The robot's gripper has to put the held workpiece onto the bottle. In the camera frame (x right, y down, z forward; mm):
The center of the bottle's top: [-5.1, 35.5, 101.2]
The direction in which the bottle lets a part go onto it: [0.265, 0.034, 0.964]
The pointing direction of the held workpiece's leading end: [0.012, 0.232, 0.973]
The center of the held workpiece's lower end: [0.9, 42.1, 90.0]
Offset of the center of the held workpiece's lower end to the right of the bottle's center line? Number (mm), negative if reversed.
+8.7
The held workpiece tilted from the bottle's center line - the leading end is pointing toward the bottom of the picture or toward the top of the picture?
down
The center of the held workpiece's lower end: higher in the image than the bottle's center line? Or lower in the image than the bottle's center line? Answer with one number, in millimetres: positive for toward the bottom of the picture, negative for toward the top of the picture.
+7.0
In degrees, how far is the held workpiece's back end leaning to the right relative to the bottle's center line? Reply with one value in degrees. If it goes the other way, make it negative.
+14.4
